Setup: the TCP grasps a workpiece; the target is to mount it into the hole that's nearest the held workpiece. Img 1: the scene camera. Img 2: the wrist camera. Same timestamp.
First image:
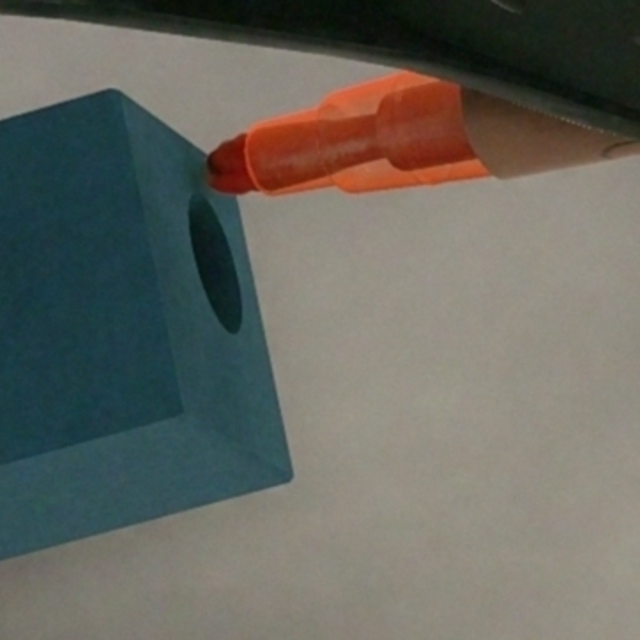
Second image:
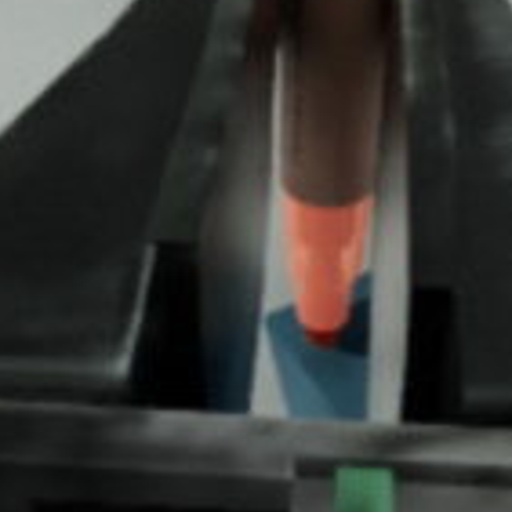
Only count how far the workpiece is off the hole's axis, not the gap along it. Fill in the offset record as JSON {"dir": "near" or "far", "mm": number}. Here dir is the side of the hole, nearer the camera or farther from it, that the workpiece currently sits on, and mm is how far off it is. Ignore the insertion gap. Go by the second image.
{"dir": "near", "mm": 2.7}
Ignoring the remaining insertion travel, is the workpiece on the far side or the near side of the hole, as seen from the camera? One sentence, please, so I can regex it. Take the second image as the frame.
It is on the near side.
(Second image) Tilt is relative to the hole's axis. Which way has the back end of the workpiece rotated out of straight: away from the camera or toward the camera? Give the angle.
Toward the camera, 11°
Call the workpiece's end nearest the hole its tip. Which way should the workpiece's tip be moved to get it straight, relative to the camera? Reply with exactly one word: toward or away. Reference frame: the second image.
toward
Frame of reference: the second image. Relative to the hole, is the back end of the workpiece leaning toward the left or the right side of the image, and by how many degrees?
Toward the right side, 11 degrees
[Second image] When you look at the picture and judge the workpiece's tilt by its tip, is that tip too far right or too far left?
The tip is too far left.
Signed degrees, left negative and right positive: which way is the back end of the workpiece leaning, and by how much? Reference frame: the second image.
+11°
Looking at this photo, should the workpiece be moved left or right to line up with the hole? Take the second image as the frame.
It should be moved right.
